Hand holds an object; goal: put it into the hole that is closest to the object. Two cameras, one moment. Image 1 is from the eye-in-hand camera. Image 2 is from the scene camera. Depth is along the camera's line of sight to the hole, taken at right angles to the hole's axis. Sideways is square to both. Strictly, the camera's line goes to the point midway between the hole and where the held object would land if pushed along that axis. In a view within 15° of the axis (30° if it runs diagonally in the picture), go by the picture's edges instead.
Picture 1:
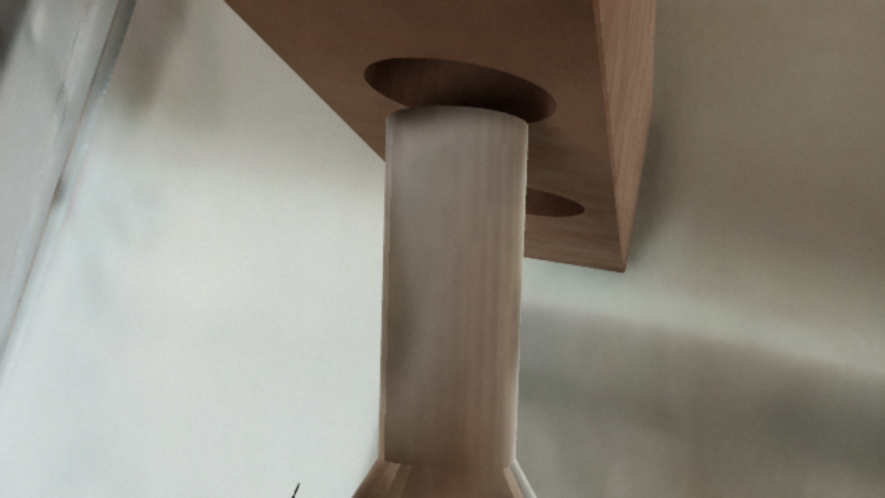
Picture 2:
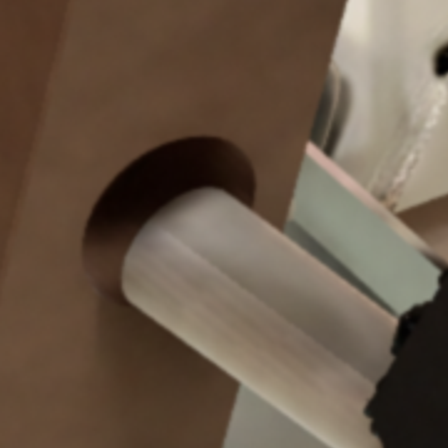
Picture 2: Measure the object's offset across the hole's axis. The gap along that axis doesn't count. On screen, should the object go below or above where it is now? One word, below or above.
above

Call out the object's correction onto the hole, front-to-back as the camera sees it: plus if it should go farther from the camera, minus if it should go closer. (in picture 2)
-1 mm

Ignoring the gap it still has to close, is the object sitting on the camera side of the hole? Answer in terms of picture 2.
No

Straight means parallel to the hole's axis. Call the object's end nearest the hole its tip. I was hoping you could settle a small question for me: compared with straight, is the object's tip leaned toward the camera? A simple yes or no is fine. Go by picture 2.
Yes

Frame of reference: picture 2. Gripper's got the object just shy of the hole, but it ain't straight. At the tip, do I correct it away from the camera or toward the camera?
Away

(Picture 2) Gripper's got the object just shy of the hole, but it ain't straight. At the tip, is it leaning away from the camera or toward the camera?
Toward
